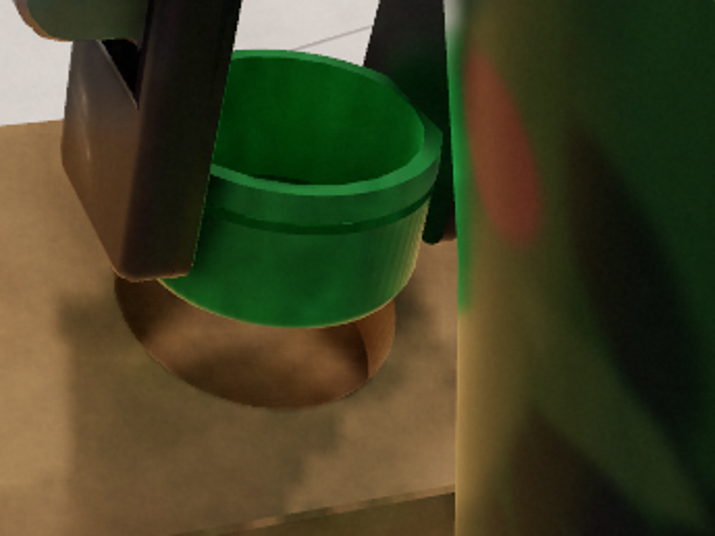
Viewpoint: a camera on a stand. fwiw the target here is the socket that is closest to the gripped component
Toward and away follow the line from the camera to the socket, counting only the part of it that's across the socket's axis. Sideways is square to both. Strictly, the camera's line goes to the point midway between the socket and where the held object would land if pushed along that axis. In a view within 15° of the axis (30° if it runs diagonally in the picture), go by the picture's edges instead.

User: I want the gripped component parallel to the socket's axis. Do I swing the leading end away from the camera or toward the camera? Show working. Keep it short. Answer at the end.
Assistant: Leading end at [270, 254]
10 mm back along its center line: [283, 172]
If it were straight, that would be at [295, 190]
The difference has a component of 15.1 px away from the camera
At about 6.94 px/mm, that's 15.1 / 6.94 = 2.2 mm
Its tail end leans asin(2.2 / 10) = 13° that way, so its leading end points toward the camera
=> Away

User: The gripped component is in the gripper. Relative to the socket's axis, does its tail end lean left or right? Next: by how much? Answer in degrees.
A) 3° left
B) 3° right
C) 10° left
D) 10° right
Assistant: C

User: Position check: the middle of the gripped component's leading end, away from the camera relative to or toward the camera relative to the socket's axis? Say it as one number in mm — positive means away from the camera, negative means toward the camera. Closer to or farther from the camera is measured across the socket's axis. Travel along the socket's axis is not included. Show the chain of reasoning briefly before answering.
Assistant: Leading end at [270, 254], socket at [255, 290]
Gap along the axis ≈ 5.9 mm
Pushed straight in, it lands at [256, 290]
Its miss has a component of 0.9 px away from the camera
Scale that way ≈ 6.91 px/mm
Offset = 0.9 / 6.91 = 0.1 mm
=> 0.1
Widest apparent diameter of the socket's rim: 290 px
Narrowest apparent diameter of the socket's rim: 213 px
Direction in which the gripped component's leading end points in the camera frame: [-0.04, 0.82, 0.56]
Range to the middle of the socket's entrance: 17.4 cm
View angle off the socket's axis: 42°
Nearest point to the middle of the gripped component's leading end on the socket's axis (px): [268, 255]
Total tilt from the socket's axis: 16°
